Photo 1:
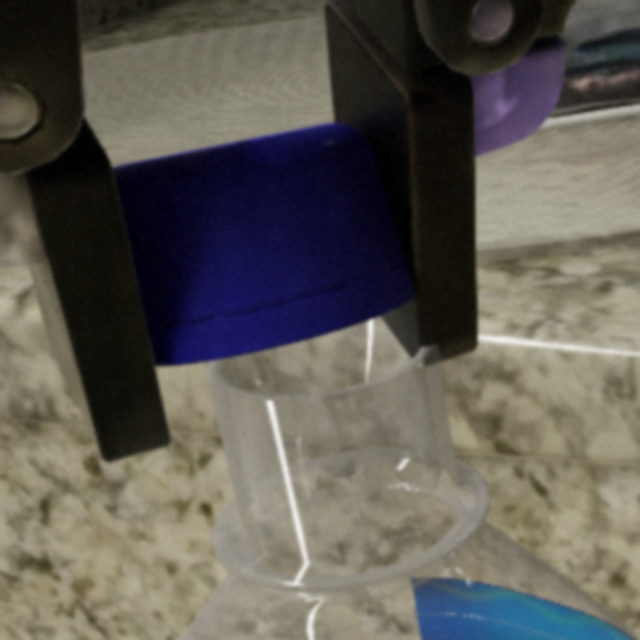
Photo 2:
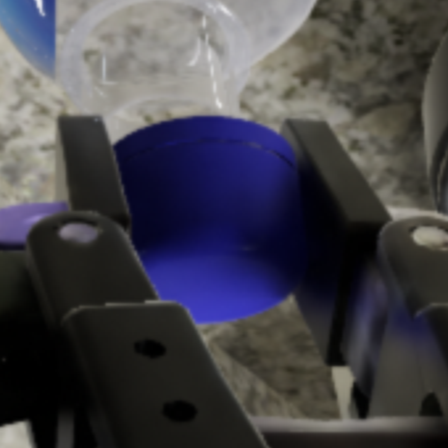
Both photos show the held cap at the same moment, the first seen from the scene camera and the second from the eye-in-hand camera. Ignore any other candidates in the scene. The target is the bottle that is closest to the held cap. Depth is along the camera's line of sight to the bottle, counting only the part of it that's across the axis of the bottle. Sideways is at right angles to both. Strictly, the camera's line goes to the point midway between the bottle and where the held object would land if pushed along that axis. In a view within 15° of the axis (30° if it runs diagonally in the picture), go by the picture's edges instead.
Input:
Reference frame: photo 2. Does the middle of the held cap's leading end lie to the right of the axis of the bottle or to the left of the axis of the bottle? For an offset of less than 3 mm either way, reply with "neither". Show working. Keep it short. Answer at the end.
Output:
Leading end at (194, 170), bottle at (163, 150)
Gap along the axis ≈ 4.7 mm
Pushed straight on, it lands at (191, 148)
Its miss has a component of 28.4 px right
Scale that way ≈ 6.54 px/mm
Offset = 28.4 / 6.54 = 4.3 mm
Answer: right
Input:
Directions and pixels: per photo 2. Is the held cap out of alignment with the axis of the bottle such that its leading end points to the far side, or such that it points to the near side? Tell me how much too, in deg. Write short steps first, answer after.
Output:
If it were straight, the held cap would be seen about 45° from end-on
It's seen about 59° from end-on
Its tail end leans 59 - 45 = 14° to the far side, so its leading end points to the near side
Answer: 14 degrees to the near side
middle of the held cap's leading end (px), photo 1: (280, 326)
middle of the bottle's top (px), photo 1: (324, 353)
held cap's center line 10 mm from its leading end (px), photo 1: (253, 236)
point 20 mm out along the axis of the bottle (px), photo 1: (291, 180)
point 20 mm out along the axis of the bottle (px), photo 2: (173, 249)
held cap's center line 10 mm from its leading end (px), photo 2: (200, 228)
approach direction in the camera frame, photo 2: [0.02, -0.69, 0.73]
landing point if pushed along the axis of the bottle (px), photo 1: (288, 364)
